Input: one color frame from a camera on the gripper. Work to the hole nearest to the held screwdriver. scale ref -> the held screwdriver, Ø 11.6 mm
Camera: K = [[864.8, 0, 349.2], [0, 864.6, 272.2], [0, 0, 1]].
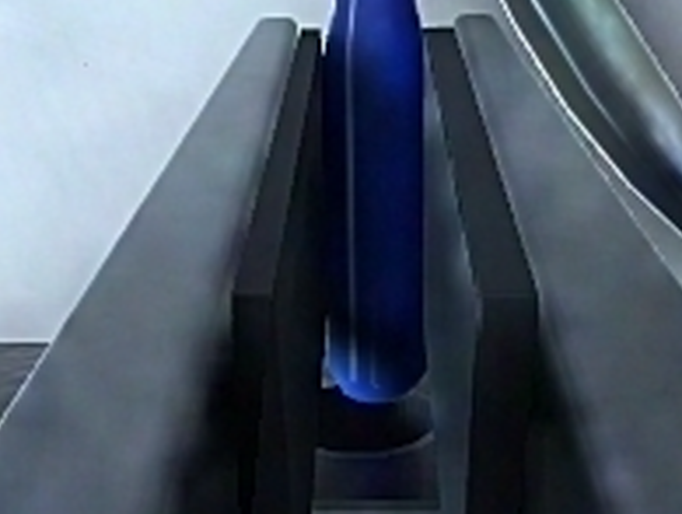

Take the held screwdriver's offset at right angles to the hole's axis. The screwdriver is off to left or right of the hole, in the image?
Right
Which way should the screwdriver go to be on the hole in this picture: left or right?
left
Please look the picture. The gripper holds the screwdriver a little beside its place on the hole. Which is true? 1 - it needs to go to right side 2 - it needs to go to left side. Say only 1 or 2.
2
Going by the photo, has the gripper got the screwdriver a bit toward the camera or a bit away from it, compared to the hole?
A bit away from the camera, 5 mm.
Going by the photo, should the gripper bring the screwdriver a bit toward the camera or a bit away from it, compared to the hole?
A bit toward the camera, 5 mm.
